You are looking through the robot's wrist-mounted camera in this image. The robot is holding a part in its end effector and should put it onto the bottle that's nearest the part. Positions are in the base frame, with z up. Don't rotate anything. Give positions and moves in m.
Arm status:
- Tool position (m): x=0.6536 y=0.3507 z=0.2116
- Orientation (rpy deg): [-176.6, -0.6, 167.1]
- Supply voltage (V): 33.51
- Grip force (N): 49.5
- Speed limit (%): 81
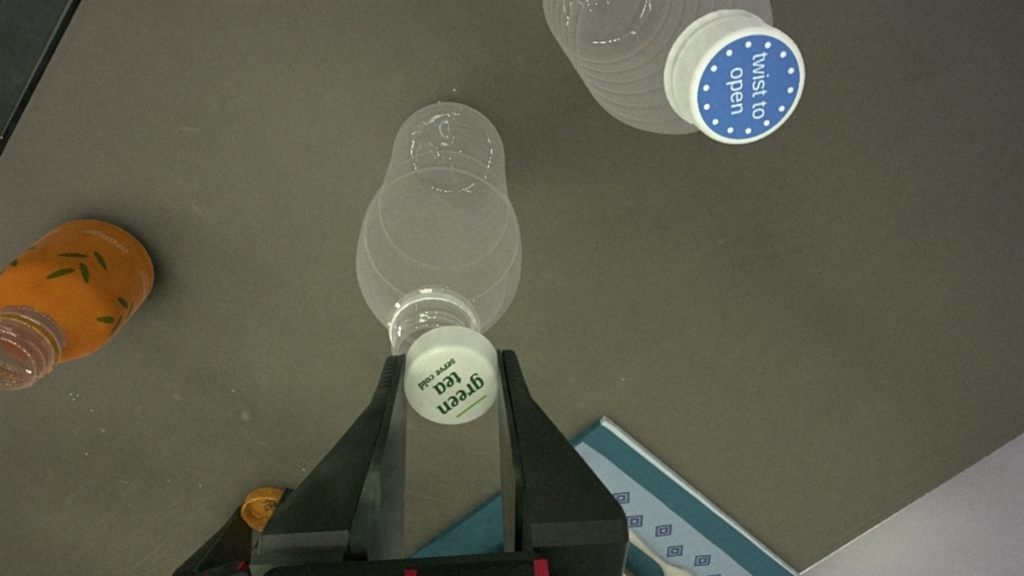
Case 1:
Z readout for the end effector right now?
0.2116 m
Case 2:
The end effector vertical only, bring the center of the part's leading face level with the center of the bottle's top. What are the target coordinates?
x=0.6536 y=0.3507 z=0.2103
